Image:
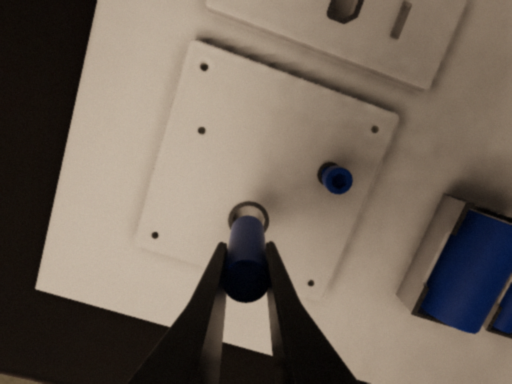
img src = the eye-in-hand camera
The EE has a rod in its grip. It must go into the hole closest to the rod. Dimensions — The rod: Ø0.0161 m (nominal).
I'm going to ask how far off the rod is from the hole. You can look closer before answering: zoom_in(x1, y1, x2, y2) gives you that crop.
zoom_in(180, 190, 290, 300)
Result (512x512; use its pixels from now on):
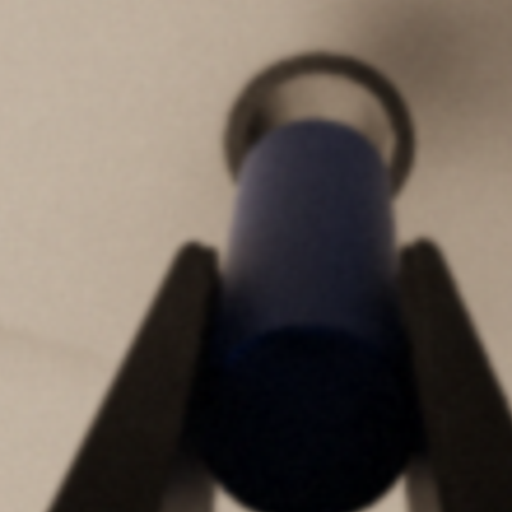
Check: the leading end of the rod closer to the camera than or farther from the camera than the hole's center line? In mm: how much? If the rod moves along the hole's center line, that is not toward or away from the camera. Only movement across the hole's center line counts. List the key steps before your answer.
Leading end at (314, 190), hole at (320, 144)
Gap along the axis ≈ 15.6 mm
Pushed straight in, it lands at (314, 144)
Its miss has a component of 0.5 px closer to the camera
Scale that way ≈ 8.3 px/mm
Offset = 0.5 / 8.3 = 0.1 mm
=> Closer, 0.1 mm
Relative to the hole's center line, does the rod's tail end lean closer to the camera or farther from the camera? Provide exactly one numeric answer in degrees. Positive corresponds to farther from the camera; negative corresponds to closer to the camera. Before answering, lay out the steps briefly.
Leading end at (314, 190)
30 mm back along its center line: (310, 313)
If it were straight, that would be at (313, 309)
The difference has a component of 4.3 px farther from the camera
At about 10.93 px/mm, that's 4.3 / 10.93 = 0.4 mm
Its tail end leans asin(0.4 / 30) = 1° that way, so its leading end points closer to the camera
=> 1
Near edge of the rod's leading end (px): (314, 116)
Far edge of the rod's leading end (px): (314, 262)
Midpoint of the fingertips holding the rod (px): (298, 262)
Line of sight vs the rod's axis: 20°
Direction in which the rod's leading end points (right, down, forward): [-0.01, -0.23, 0.97]
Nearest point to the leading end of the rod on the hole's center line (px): (320, 190)
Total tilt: 1°
